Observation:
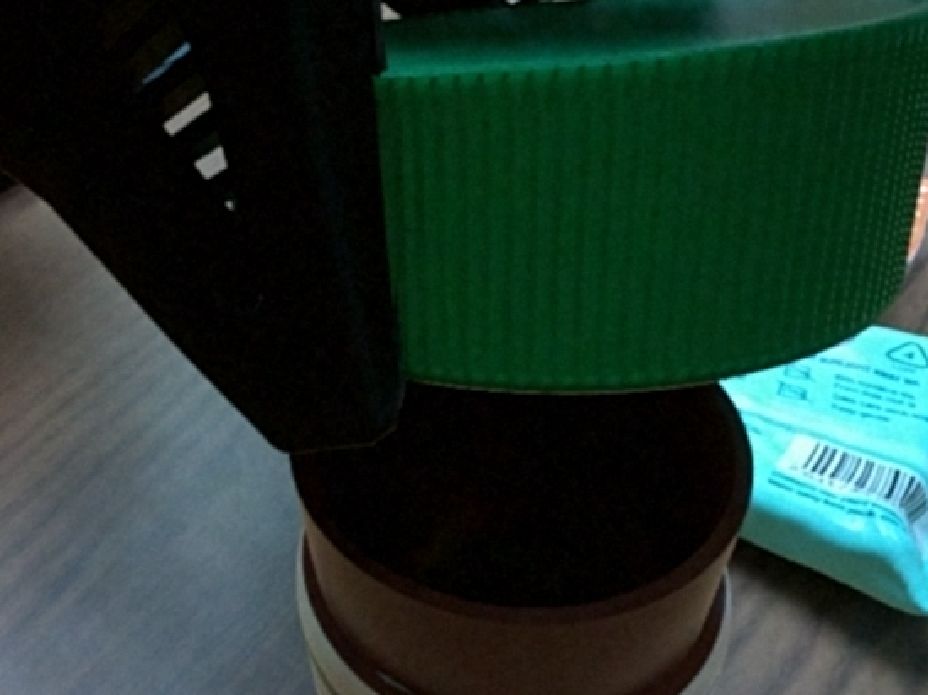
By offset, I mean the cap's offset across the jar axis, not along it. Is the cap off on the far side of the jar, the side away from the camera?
Yes

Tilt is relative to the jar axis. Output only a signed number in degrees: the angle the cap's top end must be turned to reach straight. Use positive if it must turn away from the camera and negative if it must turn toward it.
-14

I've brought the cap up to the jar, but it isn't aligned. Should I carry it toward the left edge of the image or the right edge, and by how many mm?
The left edge, 2.5 mm

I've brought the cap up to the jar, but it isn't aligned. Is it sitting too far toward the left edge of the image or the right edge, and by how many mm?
The right edge, 2.5 mm

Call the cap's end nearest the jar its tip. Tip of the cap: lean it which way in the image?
Left
